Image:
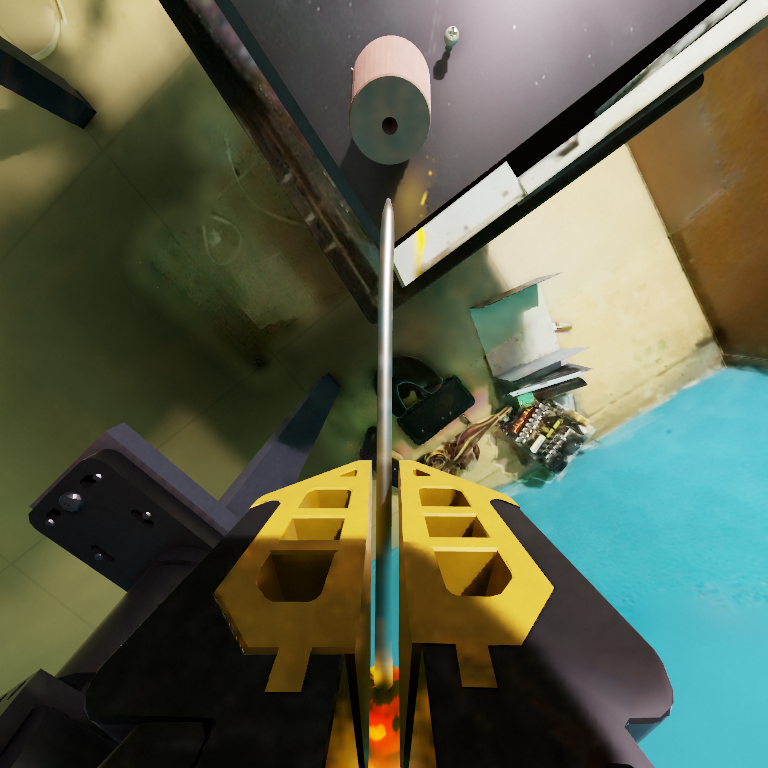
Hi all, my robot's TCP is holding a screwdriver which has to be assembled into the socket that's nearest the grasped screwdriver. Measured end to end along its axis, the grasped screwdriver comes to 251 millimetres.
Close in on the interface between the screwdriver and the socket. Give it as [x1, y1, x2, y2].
[260, 80, 490, 310]
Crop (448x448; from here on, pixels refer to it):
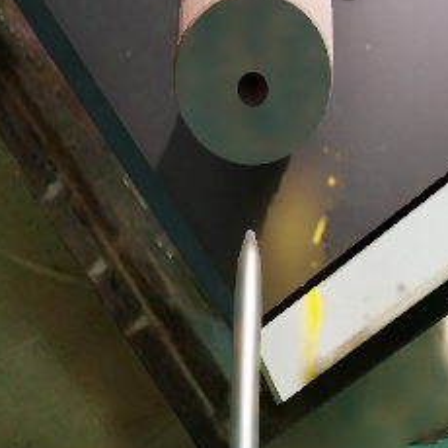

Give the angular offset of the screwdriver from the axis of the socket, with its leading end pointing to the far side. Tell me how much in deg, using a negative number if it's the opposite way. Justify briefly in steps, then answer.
Leading end at [249, 233]
30 mm back along its center line: [248, 396]
If it were straight, that would be at [247, 384]
The difference has a component of 13.0 px to the far side
At about 3.42 px/mm, that's 13.0 / 3.42 = 3.8 mm
Its tail end leans asin(3.8 / 30) = 7° that way, so its leading end points to the near side
=> -7
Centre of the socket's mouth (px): [252, 89]
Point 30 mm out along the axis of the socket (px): [250, 220]
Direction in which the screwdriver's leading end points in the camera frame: [0.01, -1.00, 0.10]

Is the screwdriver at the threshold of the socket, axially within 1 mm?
No
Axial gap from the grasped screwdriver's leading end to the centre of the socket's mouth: 32.6 mm
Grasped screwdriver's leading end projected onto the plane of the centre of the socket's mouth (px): [252, 90]
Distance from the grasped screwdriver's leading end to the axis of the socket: 0.1 mm
